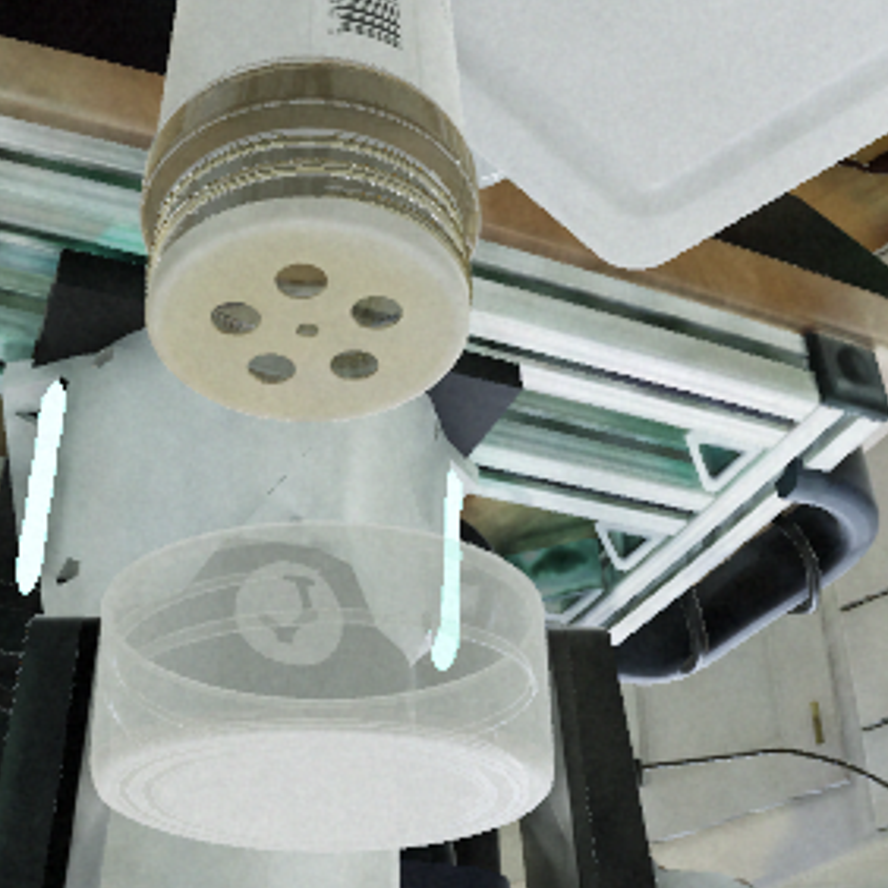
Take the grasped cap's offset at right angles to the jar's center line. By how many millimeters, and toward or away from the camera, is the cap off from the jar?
4.7 mm toward the camera.
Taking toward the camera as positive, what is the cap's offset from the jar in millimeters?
4.7 mm
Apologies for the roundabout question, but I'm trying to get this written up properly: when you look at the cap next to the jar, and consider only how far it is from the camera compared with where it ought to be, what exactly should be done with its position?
Move it farther from the camera
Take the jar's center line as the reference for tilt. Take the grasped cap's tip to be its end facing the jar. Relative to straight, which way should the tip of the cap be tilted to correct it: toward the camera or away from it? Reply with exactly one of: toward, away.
away
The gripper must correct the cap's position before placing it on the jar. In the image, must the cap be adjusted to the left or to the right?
To the left
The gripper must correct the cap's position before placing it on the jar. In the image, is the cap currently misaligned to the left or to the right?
To the right
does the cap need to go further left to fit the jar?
yes
